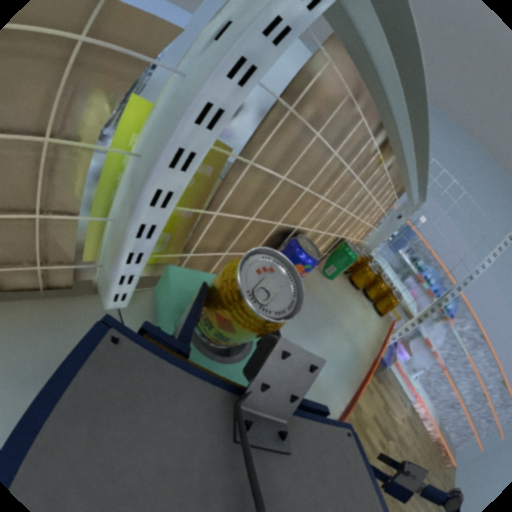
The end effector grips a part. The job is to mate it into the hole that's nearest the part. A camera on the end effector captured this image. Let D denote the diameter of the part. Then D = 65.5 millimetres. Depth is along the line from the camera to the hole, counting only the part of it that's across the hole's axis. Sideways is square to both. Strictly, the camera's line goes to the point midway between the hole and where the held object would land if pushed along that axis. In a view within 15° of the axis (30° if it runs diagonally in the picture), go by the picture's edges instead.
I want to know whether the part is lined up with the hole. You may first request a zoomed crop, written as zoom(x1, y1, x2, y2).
zoom(170, 190, 360, 380)
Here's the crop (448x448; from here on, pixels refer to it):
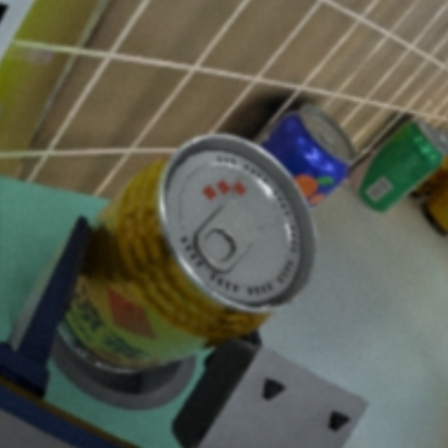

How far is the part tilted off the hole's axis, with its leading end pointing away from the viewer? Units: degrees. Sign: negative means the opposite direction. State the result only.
14

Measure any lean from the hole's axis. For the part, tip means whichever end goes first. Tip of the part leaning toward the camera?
No

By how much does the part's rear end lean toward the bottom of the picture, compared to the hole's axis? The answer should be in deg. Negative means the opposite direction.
6

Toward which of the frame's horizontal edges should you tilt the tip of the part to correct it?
Toward the bottom edge

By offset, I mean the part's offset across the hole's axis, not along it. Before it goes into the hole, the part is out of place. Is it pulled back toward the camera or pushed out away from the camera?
Pulled back

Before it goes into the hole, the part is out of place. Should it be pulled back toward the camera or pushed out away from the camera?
Pushed out

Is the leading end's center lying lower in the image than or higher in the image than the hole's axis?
higher

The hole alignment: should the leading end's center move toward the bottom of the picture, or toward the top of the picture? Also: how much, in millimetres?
down, 7.7 mm
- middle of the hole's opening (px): (120, 323)
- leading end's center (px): (120, 299)
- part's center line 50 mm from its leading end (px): (178, 261)
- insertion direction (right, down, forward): [-0.59, 0.64, 0.50]
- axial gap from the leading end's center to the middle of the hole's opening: 16.9 mm
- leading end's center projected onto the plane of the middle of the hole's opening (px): (102, 316)
